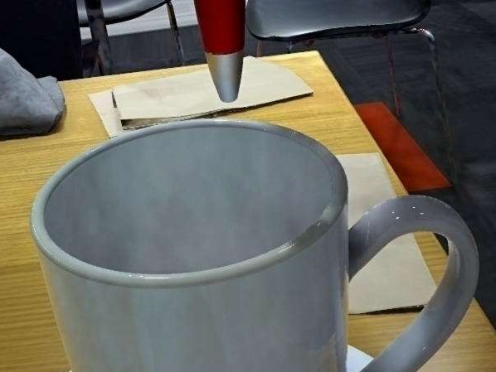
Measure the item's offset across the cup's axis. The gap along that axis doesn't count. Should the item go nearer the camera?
No
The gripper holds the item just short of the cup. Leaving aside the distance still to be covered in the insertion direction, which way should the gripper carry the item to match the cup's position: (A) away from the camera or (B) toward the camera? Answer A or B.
A
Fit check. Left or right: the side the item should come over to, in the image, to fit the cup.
Left
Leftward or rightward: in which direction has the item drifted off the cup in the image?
Rightward
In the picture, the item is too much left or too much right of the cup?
Too much right
